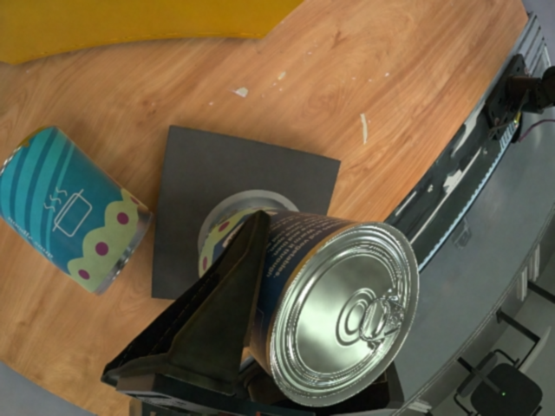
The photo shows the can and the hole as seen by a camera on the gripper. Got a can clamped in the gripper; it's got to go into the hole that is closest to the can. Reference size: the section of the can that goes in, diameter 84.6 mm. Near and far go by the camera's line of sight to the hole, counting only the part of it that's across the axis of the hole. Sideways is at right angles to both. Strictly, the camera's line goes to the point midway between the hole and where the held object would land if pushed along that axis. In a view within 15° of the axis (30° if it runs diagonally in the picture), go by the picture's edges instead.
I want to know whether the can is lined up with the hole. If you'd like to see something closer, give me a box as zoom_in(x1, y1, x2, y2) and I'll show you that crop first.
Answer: zoom_in(170, 106, 480, 416)
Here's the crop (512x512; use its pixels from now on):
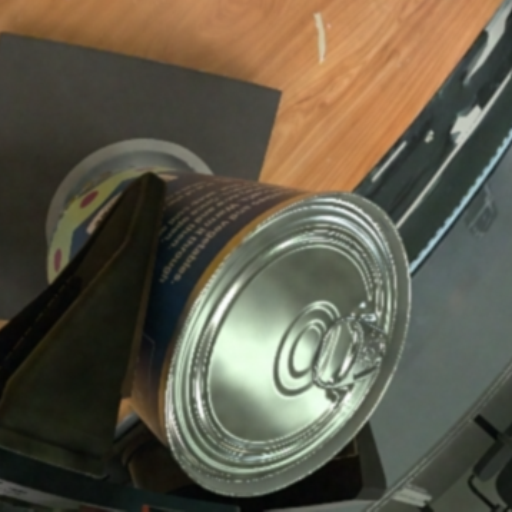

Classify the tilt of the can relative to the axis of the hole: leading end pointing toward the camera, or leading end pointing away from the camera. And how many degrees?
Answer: 7 deg away

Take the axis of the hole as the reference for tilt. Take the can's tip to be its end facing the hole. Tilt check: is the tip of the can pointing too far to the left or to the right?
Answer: left

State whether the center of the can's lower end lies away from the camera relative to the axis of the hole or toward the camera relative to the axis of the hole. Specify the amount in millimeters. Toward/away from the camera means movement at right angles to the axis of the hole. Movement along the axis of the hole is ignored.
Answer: 7.3 mm toward

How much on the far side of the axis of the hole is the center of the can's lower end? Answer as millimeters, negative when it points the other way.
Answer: -7.3

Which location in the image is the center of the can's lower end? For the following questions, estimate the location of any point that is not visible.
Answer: [137, 258]

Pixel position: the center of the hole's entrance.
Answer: [139, 229]

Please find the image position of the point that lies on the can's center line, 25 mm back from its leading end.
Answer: [163, 273]

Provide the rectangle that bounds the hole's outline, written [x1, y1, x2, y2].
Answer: [57, 150, 214, 297]

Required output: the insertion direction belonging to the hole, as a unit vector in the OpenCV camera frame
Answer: [-0.31, -0.30, 0.90]

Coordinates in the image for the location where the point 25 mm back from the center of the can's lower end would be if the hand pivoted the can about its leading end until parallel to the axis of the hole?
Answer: [152, 287]

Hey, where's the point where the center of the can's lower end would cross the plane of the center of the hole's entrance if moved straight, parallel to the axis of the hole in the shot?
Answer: [120, 225]
